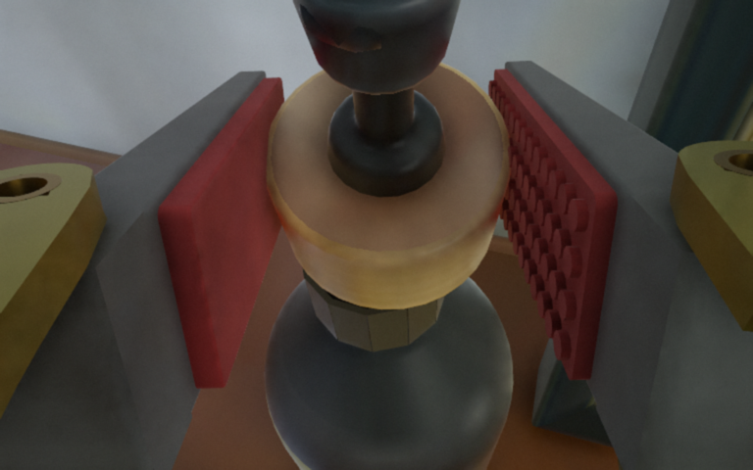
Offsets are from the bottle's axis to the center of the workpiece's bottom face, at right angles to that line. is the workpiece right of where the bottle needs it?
yes
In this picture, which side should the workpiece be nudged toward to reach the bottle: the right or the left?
It should be nudged toward the left.
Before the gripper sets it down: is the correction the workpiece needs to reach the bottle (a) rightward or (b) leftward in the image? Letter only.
b
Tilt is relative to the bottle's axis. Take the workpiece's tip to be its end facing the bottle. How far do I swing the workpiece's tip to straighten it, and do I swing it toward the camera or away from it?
8°, toward the camera
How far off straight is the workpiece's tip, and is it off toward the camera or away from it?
8°, away from the camera
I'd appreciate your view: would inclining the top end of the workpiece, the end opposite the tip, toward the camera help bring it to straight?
No
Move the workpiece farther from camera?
Yes
